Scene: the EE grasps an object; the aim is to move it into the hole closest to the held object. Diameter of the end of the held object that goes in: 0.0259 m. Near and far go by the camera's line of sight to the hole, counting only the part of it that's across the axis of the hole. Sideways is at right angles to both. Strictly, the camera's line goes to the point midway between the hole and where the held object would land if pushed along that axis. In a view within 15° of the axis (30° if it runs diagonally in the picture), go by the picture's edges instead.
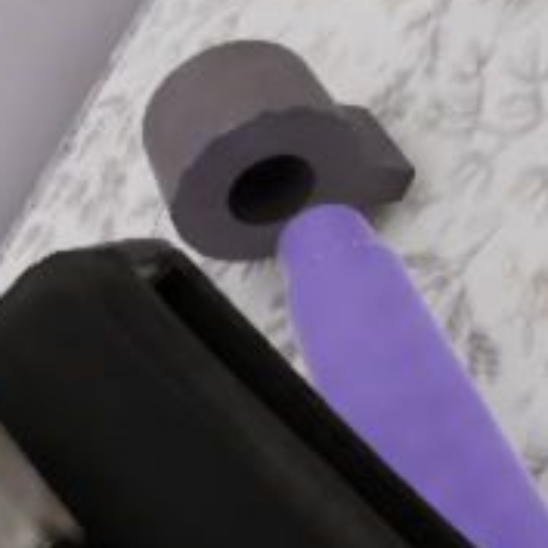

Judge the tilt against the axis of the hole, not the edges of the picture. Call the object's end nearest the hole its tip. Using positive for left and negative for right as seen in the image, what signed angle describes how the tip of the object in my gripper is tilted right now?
-5°

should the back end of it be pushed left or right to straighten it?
right

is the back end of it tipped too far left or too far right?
left

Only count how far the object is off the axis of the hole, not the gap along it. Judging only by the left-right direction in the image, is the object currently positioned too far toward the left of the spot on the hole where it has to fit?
No

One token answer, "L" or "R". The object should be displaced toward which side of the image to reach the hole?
L

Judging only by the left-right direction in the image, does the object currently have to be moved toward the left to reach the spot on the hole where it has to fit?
Yes

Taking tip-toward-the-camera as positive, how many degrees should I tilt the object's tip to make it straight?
10 degrees

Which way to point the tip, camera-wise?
Toward the camera.

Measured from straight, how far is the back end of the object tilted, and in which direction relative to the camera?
10°, toward the camera
